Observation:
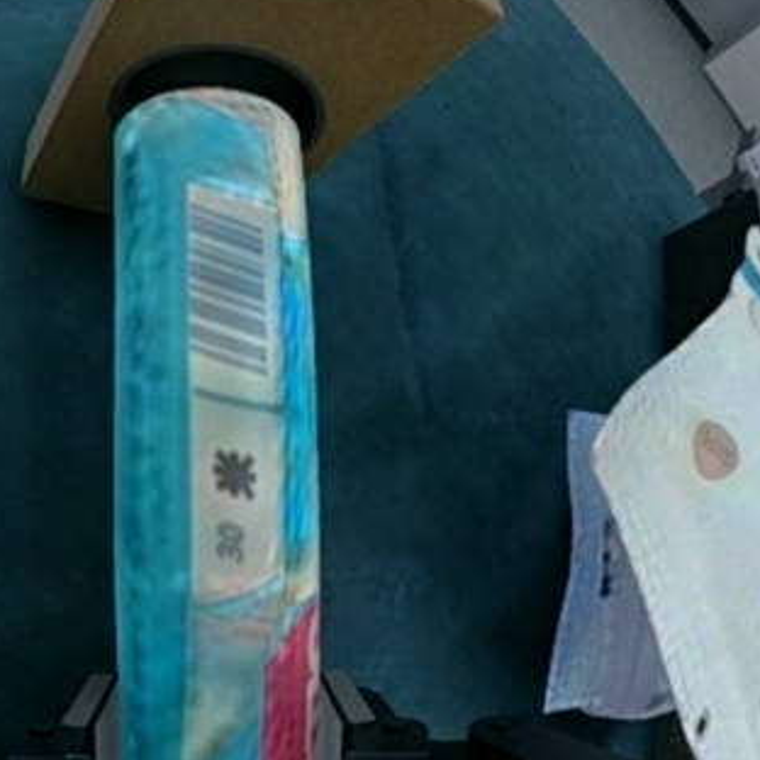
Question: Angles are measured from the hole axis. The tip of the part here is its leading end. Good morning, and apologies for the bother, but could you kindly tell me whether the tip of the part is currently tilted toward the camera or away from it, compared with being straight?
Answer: Toward

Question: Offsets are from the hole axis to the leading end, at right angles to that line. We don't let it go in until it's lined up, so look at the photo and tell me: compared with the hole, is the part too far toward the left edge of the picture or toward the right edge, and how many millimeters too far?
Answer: Toward the left edge, 2 mm

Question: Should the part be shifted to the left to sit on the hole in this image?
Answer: No

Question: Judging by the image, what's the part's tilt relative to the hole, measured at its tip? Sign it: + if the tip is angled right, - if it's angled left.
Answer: -2°

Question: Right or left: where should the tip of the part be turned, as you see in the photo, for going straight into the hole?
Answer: right

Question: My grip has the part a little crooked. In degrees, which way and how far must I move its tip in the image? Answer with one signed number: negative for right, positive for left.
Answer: -2°
